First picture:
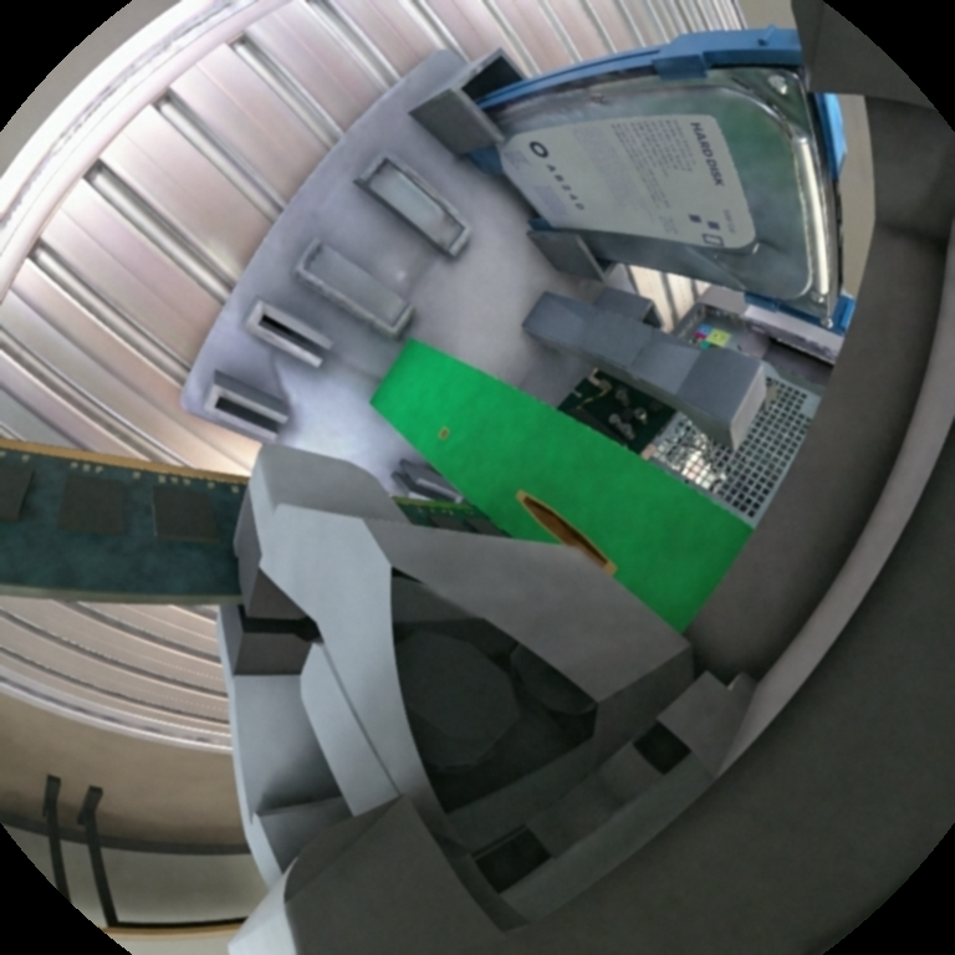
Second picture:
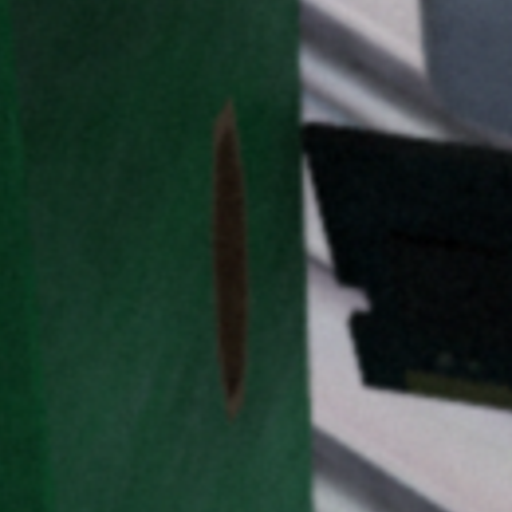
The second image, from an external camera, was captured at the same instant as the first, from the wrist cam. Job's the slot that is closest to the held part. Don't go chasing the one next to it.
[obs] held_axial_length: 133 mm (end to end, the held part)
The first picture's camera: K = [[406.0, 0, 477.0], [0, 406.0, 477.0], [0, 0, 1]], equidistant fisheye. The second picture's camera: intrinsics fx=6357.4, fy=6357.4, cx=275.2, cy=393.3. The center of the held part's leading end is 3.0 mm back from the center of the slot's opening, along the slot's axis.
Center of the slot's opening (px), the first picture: (561, 529)
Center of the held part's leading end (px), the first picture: (509, 536)
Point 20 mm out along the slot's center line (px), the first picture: (519, 510)
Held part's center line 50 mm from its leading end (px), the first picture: (358, 533)
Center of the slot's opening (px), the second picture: (230, 265)
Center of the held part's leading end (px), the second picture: (334, 257)
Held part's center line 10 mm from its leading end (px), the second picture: (462, 278)
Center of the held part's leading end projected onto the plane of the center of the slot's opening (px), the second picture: (297, 242)
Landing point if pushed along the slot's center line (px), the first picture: (515, 538)
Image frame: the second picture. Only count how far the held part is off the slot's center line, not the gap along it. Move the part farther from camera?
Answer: No
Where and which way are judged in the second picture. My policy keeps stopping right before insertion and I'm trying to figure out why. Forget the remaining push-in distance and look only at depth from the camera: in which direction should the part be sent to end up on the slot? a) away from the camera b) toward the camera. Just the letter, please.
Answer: b
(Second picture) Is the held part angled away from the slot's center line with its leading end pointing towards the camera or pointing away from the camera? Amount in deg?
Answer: Away, 4°
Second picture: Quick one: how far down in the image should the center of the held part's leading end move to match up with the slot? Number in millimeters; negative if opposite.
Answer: 3.4
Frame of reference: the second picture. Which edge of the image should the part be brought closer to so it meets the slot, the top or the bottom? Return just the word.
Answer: bottom
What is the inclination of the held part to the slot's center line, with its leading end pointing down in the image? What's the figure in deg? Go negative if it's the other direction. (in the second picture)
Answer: 11
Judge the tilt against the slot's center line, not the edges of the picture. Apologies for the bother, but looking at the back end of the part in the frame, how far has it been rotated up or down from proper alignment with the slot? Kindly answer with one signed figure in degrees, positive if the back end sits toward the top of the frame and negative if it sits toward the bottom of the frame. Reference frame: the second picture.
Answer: +11°
